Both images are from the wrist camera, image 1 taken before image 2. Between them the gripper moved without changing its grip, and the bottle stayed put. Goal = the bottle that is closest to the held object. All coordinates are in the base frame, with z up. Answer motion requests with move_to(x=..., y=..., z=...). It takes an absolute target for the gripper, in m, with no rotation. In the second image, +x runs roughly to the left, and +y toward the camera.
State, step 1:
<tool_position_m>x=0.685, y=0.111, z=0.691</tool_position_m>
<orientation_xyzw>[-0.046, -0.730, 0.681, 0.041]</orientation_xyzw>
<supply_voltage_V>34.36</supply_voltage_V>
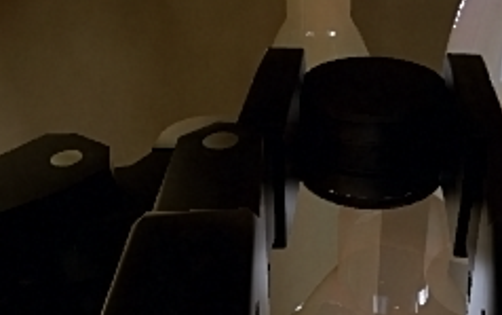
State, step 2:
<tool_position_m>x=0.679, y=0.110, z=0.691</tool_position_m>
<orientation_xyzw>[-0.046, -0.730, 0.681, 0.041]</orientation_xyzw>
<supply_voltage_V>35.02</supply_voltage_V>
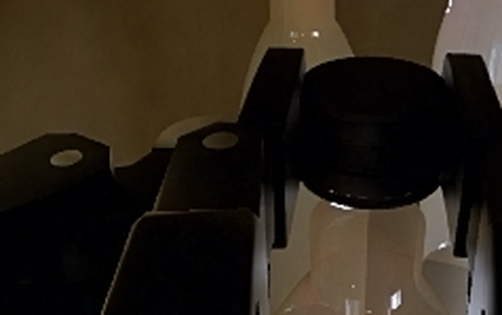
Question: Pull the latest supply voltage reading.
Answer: 35.02 V
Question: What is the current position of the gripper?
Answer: x=0.679, y=0.110, z=0.691
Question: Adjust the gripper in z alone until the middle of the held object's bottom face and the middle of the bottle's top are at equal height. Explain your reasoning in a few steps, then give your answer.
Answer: Now at x=0.679, y=0.110, z=0.691
Move by x=0.000, y=0.000, z=-0.014
x: 0.679 + 0.000 = 0.679
y: 0.110 + 0.000 = 0.110
z: 0.691 - 0.014 = 0.677
Answer: move_to(x=0.679, y=0.110, z=0.677)
